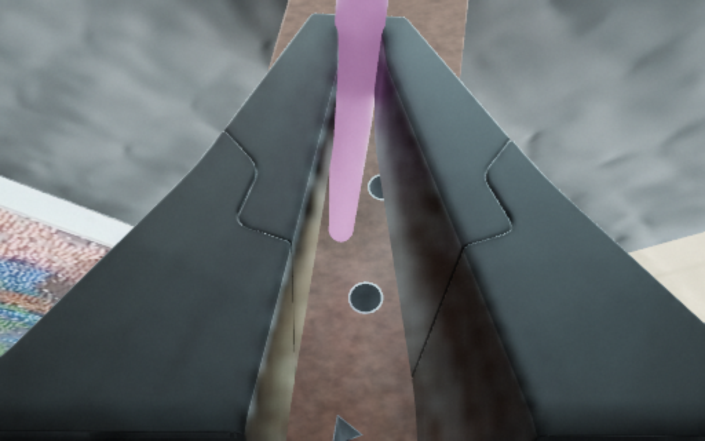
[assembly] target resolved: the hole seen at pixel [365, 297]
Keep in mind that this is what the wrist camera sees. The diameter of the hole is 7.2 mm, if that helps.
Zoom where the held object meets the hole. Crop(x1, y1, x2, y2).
crop(240, 140, 440, 340)
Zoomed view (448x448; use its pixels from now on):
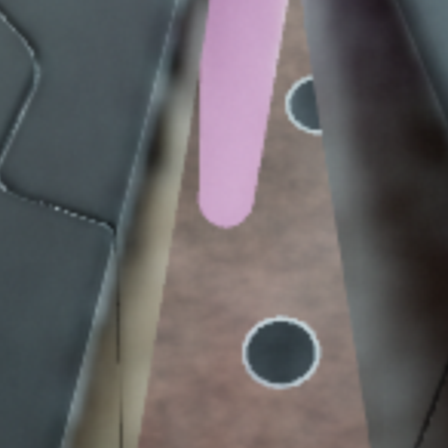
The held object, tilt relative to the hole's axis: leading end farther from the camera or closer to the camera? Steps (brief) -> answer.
Leading end at [225, 205]
30 mm back along its center line: [241, 31]
If it were straight, that would be at [204, 21]
The difference has a component of 12.5 px closer to the camera
At about 9.65 px/mm, that's 12.5 / 9.65 = 1.3 mm
Its tail end leans asin(1.3 / 30) = 2° that way, so its leading end points farther from the camera
=> farther
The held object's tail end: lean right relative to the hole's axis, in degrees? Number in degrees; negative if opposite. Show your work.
Leading end at [225, 205]
30 mm back along its center line: [241, 31]
If it were straight, that would be at [204, 21]
The difference has a component of 35.6 px right
At about 11.99 px/mm, that's 35.6 / 11.99 = 3.0 mm
Its tail end leans asin(3.0 / 30) = 6° that way, so its leading end points left
=> +6
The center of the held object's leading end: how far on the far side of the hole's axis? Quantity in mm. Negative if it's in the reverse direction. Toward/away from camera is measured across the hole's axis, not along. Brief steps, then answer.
Leading end at [225, 205], hole at [280, 352]
Gap along the axis ≈ 12.9 mm
Pushed straight in, it lands at [232, 267]
Its miss has a component of 88.4 px farther from the camera
Scale that way ≈ 8.59 px/mm
Offset = 88.4 / 8.59 = 10.3 mm
=> +10.3
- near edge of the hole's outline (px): [284, 384]
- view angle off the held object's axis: 29°
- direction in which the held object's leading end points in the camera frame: [-0.06, 0.49, 0.87]
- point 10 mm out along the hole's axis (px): [278, 307]
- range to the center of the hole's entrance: 16.6 cm
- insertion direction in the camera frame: [0.04, 0.52, 0.85]
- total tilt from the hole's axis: 6°
